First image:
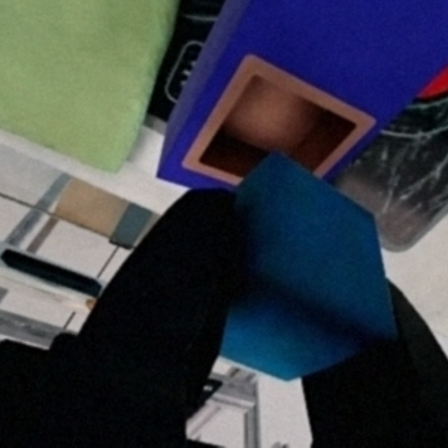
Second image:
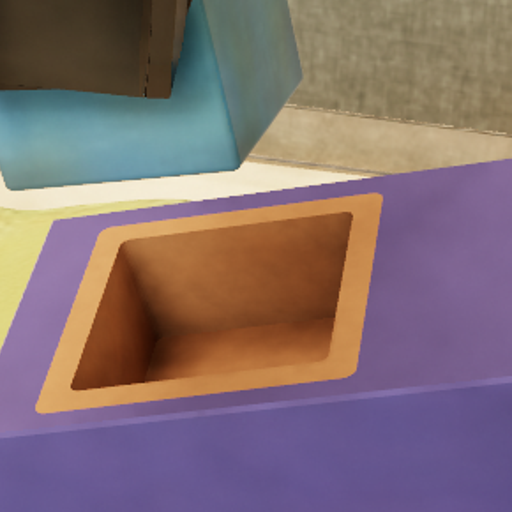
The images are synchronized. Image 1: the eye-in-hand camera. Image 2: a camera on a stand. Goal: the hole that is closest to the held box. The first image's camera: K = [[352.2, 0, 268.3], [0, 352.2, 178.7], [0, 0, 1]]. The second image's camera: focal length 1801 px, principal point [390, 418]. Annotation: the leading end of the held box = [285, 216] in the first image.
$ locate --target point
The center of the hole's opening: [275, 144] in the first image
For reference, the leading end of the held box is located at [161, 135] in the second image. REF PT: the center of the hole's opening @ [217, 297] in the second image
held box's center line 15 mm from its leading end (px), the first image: [281, 270]
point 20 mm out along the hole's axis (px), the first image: [281, 198]
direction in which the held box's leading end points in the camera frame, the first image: [0.08, -0.67, 0.74]
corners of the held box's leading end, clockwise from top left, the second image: [94, 101], [308, 79], [239, 174], [3, 194]
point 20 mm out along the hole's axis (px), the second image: [175, 171]
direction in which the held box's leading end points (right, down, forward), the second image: [0.18, 0.85, 0.49]
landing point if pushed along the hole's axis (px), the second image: [217, 299]
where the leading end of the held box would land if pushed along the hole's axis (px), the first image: [277, 145]
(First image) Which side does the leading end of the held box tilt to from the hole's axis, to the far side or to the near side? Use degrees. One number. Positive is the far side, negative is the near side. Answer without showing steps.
6
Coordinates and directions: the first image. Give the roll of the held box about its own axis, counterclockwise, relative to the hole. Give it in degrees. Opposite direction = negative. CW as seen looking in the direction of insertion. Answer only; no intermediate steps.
-6
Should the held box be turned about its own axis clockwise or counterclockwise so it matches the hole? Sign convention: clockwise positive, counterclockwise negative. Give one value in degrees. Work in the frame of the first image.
-6
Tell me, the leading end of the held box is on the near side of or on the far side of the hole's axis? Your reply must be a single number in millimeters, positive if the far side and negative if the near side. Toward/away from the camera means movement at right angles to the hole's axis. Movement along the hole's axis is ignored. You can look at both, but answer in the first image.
0.3
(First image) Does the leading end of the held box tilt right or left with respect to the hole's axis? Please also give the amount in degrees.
8 deg right
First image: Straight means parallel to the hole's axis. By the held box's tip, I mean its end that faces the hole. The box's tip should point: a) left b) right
a
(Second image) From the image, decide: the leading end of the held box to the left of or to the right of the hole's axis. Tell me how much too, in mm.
0.2 mm left
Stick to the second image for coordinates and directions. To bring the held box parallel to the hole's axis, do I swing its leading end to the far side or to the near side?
far side
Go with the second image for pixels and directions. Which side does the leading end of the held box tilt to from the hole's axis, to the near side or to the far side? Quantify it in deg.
9 deg to the near side
